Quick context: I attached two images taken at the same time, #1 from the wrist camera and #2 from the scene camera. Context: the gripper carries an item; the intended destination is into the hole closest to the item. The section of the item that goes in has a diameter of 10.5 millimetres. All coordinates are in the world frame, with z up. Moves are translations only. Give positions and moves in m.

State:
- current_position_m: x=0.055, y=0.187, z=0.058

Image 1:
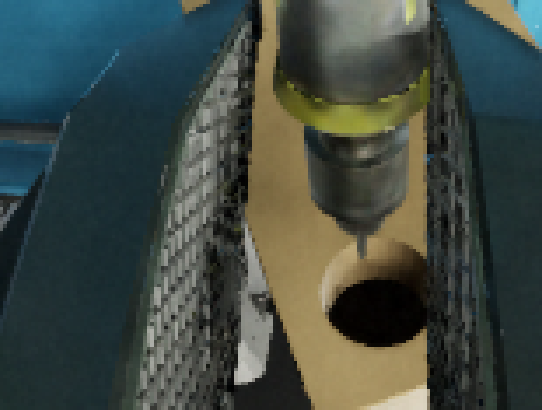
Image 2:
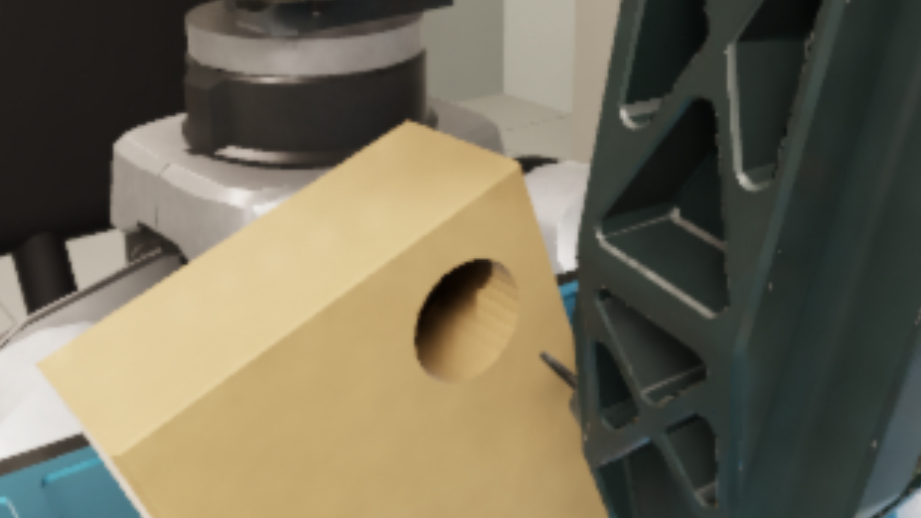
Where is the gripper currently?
x=0.055, y=0.187, z=0.058
